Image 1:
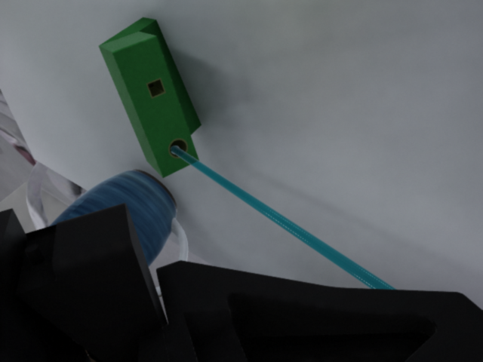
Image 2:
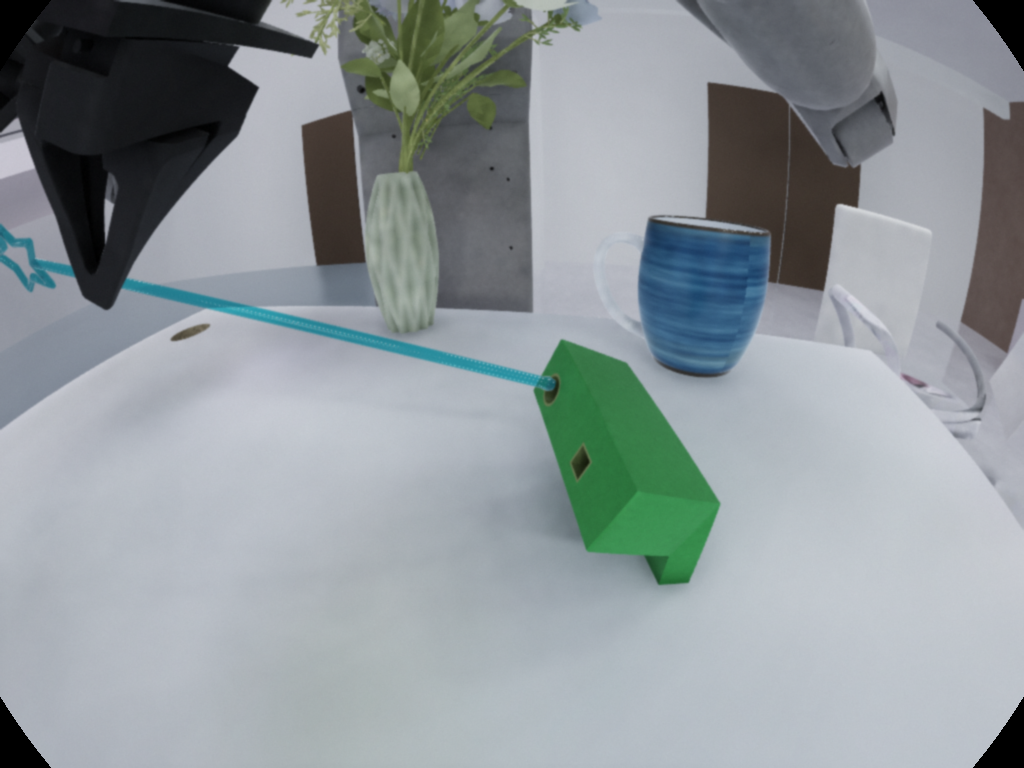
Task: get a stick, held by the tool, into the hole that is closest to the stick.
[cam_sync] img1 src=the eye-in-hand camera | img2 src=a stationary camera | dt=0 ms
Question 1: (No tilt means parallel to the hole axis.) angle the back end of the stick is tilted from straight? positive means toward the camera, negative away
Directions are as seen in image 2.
-1.8°
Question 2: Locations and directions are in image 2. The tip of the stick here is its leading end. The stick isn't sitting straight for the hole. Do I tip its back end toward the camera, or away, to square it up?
Toward
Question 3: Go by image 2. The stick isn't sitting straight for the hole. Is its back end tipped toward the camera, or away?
Away
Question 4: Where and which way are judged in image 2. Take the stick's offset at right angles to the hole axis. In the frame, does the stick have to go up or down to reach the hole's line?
It has to go down in the frame.
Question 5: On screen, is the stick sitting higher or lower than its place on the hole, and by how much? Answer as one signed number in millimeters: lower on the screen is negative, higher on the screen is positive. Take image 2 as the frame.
+2 mm
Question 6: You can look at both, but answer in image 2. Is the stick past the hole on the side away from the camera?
No
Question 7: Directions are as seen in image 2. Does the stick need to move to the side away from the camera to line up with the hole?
Yes
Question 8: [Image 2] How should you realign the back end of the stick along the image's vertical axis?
Tilt it up
